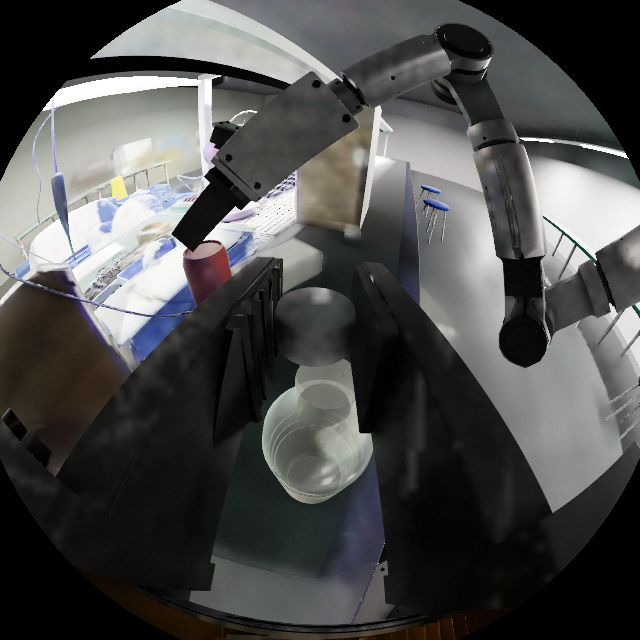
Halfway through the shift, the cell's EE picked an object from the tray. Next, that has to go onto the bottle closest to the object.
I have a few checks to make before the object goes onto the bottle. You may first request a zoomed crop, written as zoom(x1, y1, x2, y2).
zoom(250, 270, 410, 430)
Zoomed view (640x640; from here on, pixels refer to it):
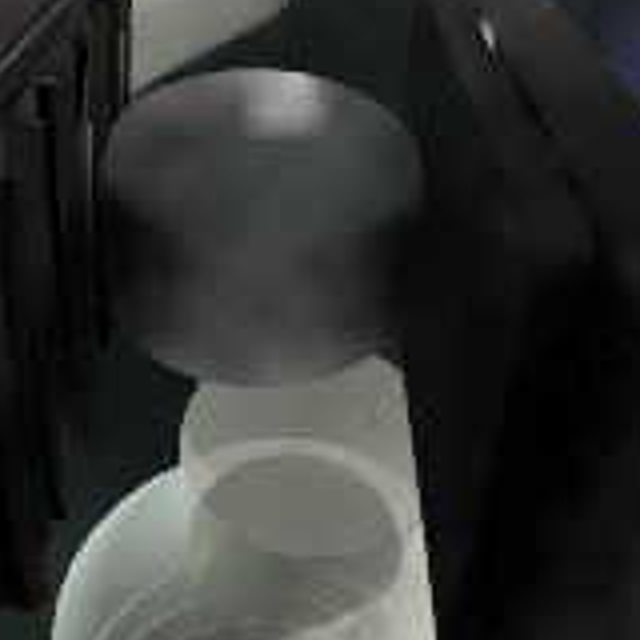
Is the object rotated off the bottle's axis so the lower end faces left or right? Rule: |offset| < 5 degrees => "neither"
neither
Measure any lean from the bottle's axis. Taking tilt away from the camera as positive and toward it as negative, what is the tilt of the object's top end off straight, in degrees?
+7°
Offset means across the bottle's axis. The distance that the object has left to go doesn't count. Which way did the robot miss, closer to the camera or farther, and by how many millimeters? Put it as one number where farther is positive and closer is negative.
+9.1 mm
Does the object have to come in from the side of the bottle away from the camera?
Yes
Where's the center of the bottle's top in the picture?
x=311, y=439
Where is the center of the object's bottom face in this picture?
x=256, y=285
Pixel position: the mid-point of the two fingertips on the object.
x=265, y=115
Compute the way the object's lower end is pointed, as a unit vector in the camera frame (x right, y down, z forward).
[-0.05, 0.80, 0.60]
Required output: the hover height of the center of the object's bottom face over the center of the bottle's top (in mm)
8.6 mm
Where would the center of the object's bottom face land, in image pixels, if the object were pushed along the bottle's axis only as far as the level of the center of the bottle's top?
x=252, y=347
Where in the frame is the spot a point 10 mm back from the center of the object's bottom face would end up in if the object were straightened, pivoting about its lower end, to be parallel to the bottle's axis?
x=261, y=198
